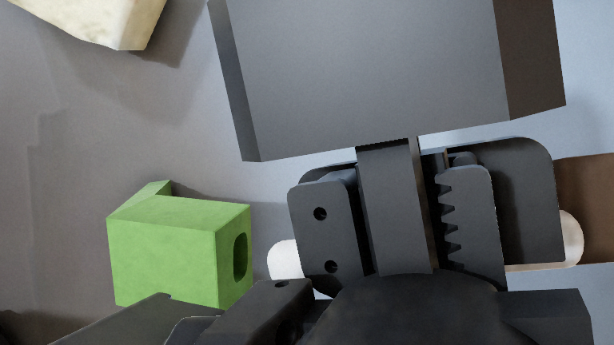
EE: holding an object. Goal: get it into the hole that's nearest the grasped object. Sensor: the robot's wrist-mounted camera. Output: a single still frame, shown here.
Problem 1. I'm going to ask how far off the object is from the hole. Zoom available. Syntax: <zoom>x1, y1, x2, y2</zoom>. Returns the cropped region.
<zoom>190, 210, 300, 320</zoom>
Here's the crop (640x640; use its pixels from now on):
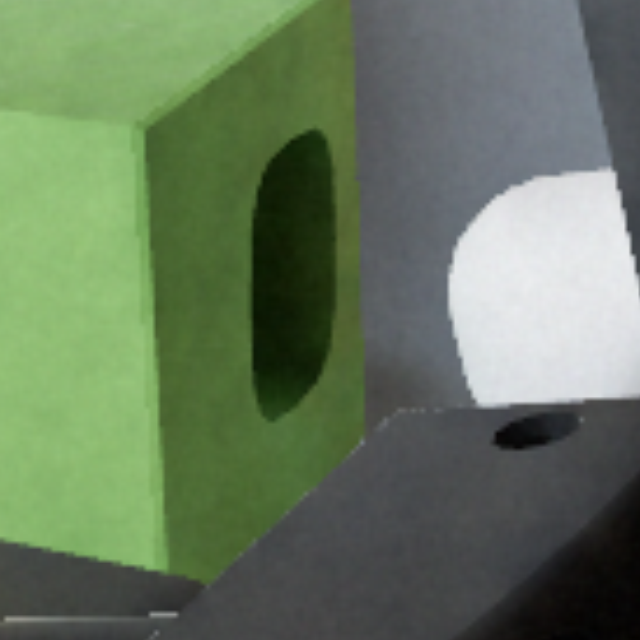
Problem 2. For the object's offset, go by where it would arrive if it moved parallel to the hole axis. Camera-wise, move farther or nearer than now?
Nearer
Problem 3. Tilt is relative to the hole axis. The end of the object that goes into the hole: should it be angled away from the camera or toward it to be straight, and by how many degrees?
Toward the camera, 6°
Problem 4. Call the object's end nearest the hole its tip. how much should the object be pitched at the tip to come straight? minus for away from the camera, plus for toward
+6°
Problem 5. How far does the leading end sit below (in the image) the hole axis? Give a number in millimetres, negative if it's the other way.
2.0
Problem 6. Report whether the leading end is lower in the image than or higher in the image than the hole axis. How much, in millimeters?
lower, 2.0 mm
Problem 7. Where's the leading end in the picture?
(465, 327)
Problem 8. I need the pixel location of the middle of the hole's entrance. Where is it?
(294, 273)
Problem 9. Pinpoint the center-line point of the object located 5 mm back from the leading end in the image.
(528, 321)
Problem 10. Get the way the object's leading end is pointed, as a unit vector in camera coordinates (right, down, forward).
[-0.93, 0.15, 0.33]
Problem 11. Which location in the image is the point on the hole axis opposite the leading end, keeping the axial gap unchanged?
(438, 294)
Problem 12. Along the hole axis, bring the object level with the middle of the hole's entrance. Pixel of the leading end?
(325, 307)
